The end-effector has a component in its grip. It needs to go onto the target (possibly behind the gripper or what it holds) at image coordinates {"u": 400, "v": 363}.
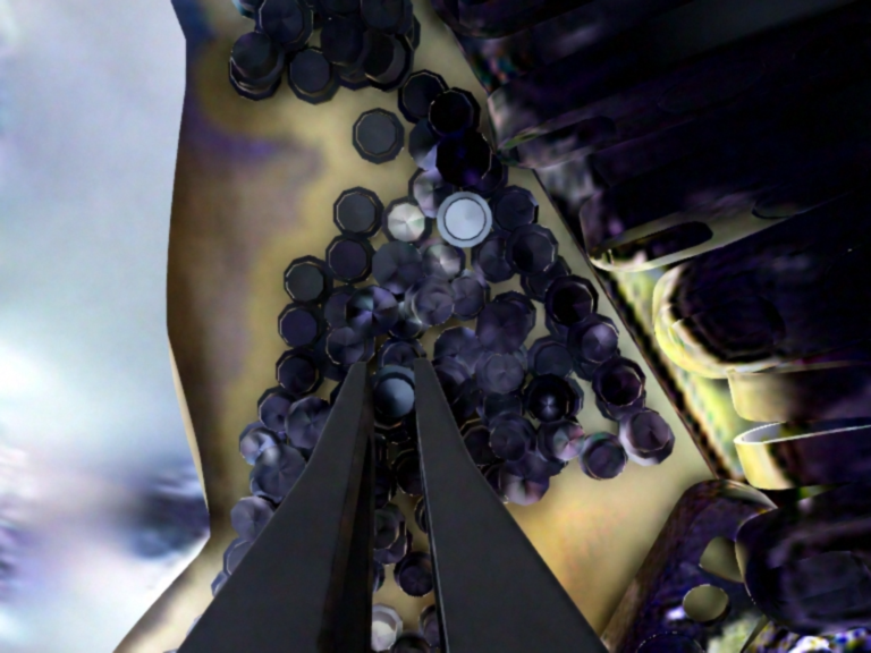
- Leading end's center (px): (394, 390)
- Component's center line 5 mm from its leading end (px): (394, 397)
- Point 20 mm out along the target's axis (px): (394, 384)

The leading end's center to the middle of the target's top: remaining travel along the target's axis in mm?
Can't tell exactly from nearly end-on: about 0 to 15 mm. A look from the side would help.
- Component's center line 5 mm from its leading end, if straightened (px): (393, 396)
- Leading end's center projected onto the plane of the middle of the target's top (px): (397, 382)
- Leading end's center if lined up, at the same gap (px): (398, 371)

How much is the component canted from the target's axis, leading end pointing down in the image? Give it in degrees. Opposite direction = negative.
-3.5

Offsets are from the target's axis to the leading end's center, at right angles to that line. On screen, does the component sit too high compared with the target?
No

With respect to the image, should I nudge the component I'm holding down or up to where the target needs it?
up
